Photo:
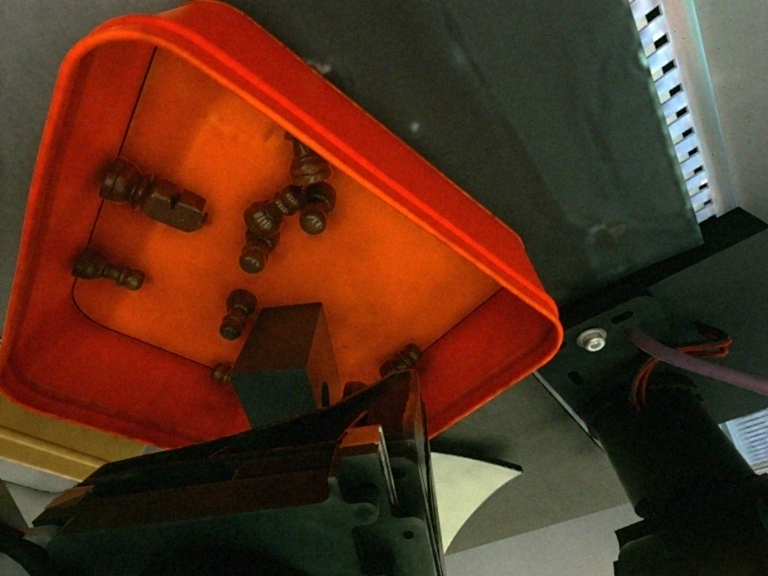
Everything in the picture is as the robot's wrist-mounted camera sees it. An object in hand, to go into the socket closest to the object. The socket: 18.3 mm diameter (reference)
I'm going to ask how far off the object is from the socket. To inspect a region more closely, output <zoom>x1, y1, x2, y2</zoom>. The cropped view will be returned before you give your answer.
<zoom>290, 360, 390, 460</zoom>
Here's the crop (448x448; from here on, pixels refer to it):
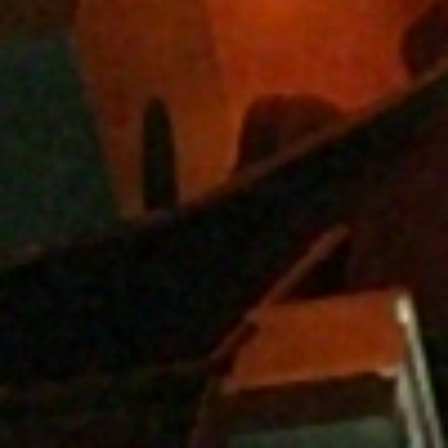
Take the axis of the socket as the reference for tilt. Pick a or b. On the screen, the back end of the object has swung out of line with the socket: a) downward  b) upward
a
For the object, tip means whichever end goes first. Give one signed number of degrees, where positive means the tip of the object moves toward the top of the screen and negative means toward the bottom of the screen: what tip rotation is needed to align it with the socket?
-2.9
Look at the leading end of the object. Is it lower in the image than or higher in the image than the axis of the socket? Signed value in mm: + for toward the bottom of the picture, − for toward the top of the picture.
1
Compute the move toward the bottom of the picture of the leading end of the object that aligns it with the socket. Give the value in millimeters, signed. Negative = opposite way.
-1
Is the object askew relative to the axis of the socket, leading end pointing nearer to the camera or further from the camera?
Further
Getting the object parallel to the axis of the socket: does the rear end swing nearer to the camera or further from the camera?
Further
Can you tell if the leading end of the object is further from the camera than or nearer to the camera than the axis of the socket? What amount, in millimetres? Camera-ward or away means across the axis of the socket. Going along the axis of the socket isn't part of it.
Unclear from this view: probably between 5 mm nearer and 5 mm further. A closer look or another angle would help.
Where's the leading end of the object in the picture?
(264, 169)
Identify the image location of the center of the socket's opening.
(160, 175)
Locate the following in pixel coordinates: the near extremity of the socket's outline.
(141, 176)
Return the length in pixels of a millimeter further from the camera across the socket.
2.0
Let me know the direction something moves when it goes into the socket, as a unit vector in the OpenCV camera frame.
[-0.99, 0.11, 0.05]
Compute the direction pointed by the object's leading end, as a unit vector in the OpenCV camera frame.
[-0.95, 0.12, 0.29]
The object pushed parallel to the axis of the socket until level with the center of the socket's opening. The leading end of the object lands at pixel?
(159, 179)
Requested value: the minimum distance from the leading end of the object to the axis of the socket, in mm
1 mm
